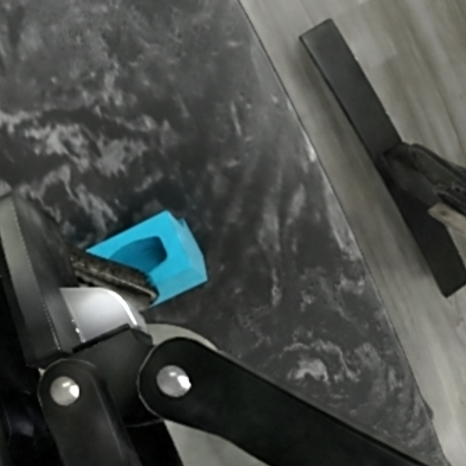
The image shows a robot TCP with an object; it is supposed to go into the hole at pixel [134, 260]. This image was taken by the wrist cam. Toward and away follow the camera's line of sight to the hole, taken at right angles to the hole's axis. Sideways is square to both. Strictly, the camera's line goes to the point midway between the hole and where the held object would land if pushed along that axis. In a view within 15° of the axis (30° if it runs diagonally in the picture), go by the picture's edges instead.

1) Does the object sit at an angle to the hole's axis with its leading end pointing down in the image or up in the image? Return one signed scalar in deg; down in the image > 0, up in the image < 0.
0

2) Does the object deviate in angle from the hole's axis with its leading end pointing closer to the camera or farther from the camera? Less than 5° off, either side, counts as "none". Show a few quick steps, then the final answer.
Leading end at (142,301)
50 mm back along its center line: (84,272)
If it were straight, that would be at (90,277)
The difference has a component of 7.8 px farther from the camera
At about 3.05 px/mm, that's 7.8 / 3.05 = 2.6 mm
Its back end leans asin(2.6 / 50) = 3° that way, so its leading end points closer to the camera
So: none

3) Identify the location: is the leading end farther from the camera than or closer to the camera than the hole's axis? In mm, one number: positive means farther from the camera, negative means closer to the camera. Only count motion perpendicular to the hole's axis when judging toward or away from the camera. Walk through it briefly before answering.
Leading end at (142,301), hole at (134,260)
Gap along the axis ≈ 12.2 mm
Pushed straight in, it lands at (152,305)
Its miss has a component of 37.9 px closer to the camera
Scale that way ≈ 2.37 px/mm
Offset = 37.9 / 2.37 = 16.0 mm
So: -16.0

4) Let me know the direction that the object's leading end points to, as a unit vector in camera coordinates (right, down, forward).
[0.33, 0.40, 0.86]

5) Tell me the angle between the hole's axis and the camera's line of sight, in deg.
22°
